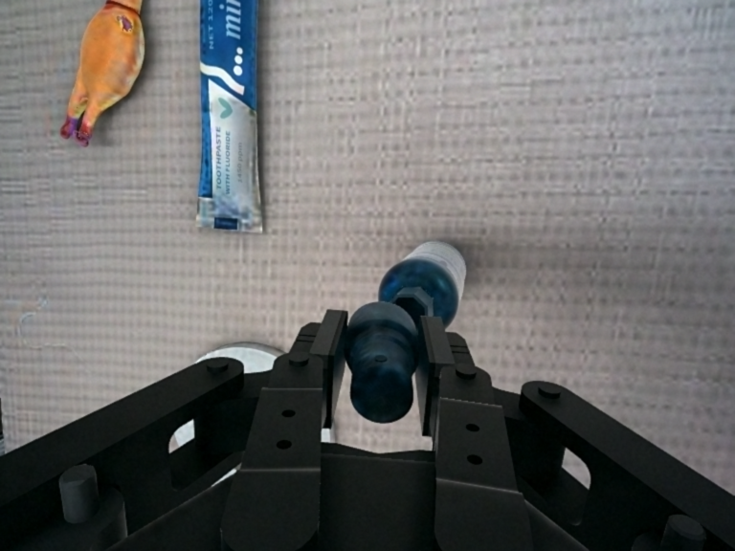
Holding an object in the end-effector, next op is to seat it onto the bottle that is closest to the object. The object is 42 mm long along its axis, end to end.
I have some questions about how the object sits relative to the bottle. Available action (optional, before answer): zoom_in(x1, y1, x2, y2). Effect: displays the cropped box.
zoom_in(260, 270, 430, 440)
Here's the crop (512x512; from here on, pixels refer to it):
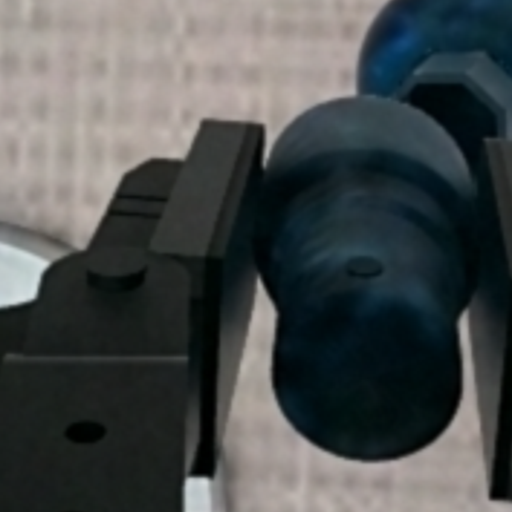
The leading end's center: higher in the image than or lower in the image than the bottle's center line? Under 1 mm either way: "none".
none
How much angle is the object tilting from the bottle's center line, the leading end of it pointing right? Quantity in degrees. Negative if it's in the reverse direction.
-10
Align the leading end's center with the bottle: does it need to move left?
No
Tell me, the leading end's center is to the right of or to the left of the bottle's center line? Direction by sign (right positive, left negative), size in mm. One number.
-4.0
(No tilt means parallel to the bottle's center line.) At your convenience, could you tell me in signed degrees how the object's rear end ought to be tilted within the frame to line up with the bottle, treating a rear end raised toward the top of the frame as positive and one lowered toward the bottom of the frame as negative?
+8°
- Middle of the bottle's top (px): [441, 138]
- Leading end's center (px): [367, 190]
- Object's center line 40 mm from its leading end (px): [355, 367]
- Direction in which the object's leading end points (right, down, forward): [0.06, -0.28, 0.96]
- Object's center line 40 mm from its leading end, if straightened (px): [274, 308]
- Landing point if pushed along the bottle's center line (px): [412, 133]
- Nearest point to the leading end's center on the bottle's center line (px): [401, 196]
